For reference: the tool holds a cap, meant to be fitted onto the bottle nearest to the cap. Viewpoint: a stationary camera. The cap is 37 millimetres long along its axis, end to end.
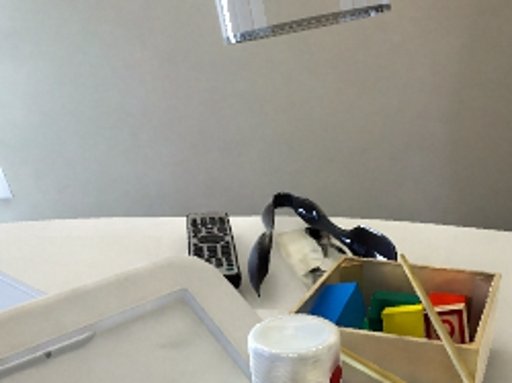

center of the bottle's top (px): (294, 331)
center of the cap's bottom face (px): (307, 28)
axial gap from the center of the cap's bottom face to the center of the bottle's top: 45.4 mm
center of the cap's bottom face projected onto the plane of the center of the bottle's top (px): (316, 328)
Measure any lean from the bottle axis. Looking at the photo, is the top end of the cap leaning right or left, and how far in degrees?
Left, 10°
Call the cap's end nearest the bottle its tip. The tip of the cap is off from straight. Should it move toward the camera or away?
away
